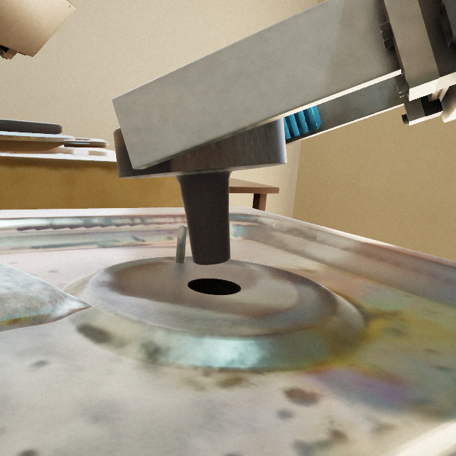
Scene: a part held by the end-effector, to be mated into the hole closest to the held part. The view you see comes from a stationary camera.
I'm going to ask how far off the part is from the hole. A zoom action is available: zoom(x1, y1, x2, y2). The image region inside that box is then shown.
zoom(70, 120, 320, 370)
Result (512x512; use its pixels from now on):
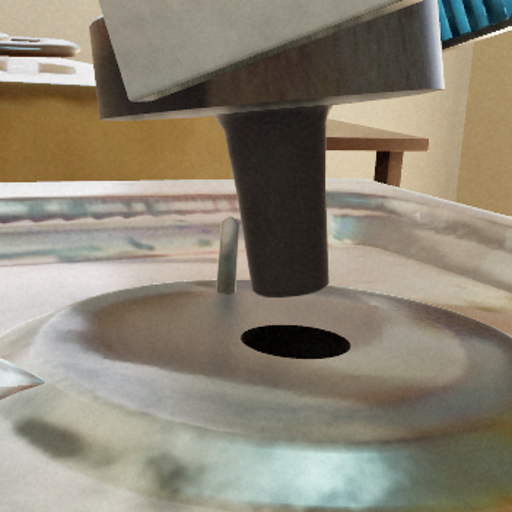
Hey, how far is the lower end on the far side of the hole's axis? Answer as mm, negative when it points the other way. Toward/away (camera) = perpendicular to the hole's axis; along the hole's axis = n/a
-1.4
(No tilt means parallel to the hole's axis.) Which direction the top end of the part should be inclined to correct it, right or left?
It should be inclined to the right.
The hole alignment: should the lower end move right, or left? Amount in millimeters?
1.8 mm right
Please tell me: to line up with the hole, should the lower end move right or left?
Right
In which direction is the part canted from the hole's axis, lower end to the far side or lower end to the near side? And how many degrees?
5° to the near side
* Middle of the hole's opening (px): (295, 341)
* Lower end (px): (290, 290)
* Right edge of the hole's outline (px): (351, 345)
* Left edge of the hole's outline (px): (240, 336)
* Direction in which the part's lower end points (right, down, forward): [0.09, 0.99, 0.11]
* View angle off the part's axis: 80°
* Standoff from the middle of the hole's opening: 10.3 mm
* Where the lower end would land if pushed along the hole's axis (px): (286, 342)
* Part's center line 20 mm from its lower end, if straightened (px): (299, 186)
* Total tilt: 11°
